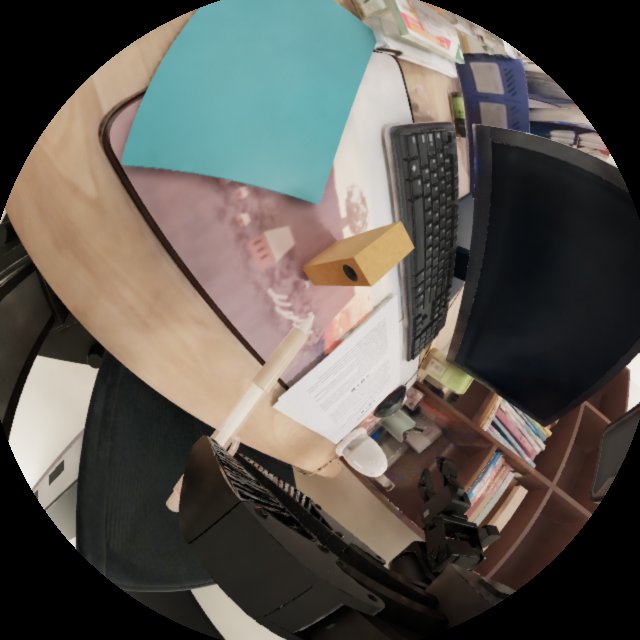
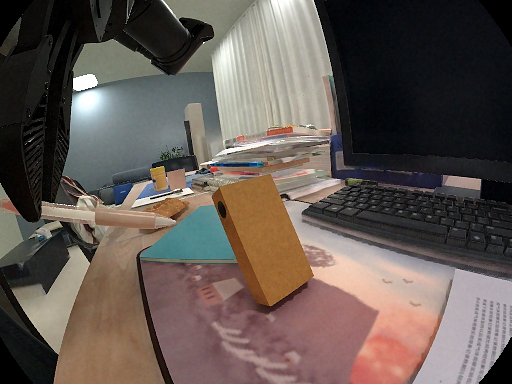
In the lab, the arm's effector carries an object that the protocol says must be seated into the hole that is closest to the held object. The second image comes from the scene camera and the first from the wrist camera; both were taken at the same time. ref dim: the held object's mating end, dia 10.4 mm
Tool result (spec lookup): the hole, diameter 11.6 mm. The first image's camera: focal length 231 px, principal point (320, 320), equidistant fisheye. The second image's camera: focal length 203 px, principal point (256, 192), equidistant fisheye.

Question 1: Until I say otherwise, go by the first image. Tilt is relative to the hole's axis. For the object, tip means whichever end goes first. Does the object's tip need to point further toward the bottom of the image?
Yes

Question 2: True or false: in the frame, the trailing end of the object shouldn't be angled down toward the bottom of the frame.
True

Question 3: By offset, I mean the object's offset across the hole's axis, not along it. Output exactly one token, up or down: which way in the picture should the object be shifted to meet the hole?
up

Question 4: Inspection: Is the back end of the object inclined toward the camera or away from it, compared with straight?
The back end is inclined 16° toward the camera.
